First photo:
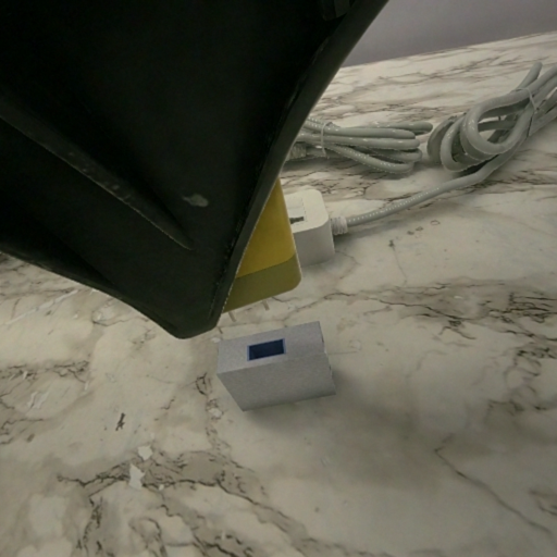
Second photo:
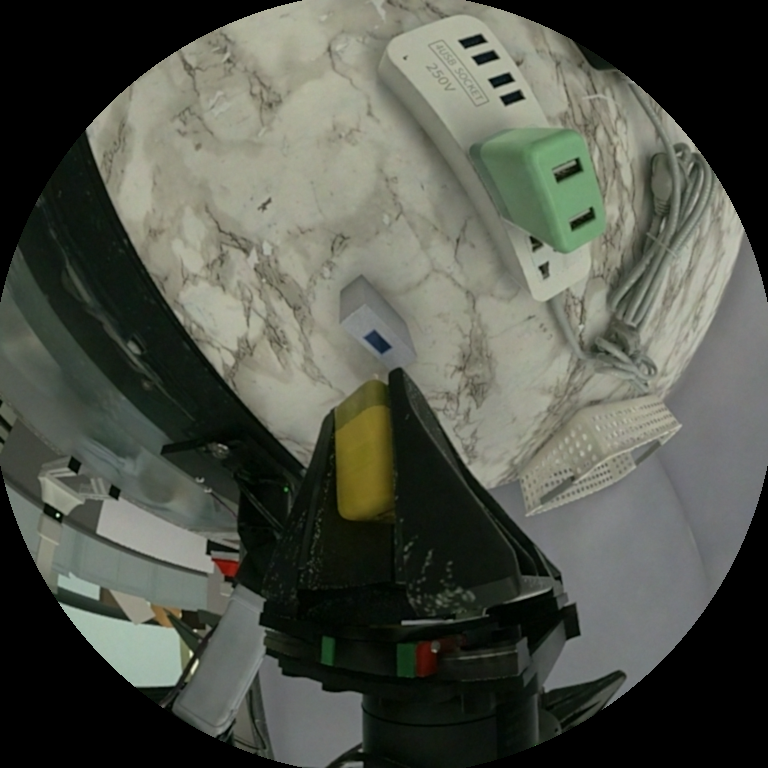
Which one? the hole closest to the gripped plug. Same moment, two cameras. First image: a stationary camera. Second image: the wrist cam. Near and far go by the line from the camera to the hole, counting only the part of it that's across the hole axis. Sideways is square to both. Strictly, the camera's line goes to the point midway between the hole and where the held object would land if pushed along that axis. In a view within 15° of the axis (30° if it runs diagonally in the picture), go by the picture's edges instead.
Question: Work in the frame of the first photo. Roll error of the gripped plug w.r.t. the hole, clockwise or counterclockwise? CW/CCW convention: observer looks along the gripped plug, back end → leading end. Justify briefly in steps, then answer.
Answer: Across its leading end, its midline runs from [232, 318] to [268, 306]
Matched to the hole, that would run from [232, 316] to [269, 308]
So it's rolled about 10° counterclockwise
So: counterclockwise

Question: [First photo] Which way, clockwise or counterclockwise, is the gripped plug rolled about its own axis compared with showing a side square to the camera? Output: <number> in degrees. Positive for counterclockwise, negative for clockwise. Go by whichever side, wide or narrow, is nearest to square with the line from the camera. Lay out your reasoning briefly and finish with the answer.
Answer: Across its leading end, its midline runs from [232, 318] to [268, 306]
Square to the camera, that would run from [233, 320] to [268, 305]
So it's rolled about 7° clockwise
So: -7

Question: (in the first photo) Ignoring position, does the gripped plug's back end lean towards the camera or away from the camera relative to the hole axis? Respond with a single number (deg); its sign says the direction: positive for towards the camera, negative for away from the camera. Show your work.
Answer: If it were straight, the gripped plug would be seen about 44° from end-on
It's seen about 43° from end-on
Its back end leans 44 - 43 = 1° towards the camera, so its leading end points away from the camera
So: 1

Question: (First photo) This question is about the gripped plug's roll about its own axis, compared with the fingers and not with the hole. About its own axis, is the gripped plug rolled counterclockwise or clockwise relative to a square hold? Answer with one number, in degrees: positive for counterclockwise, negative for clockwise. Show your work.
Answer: Across its leading end, its midline runs from [232, 318] to [268, 306]
Square in the fingers, that would run from [232, 316] to [269, 308]
So it's rolled about 9° counterclockwise
So: 9

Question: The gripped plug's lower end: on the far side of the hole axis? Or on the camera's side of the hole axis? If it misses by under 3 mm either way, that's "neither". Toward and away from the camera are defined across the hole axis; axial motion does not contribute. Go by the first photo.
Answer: neither

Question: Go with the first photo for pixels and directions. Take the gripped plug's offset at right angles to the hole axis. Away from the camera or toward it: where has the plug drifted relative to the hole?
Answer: Toward it

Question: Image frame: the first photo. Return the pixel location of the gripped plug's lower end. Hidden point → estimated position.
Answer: [250, 312]

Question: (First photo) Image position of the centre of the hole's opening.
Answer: [266, 349]

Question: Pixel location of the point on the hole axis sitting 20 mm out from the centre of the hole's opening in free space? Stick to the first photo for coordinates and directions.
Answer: [252, 321]

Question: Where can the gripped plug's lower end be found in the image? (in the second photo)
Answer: [383, 381]

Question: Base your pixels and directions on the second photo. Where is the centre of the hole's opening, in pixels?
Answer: [378, 342]

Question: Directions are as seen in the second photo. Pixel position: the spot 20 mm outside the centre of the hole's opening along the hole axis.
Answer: [382, 368]

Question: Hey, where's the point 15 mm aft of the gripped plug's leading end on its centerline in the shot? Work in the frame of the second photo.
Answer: [387, 407]

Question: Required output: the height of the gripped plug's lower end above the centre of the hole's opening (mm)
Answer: 26.7

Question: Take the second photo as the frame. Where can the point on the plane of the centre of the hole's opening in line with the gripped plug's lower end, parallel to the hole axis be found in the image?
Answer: [377, 345]

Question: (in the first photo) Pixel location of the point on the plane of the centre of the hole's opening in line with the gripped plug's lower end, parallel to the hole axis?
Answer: [269, 352]
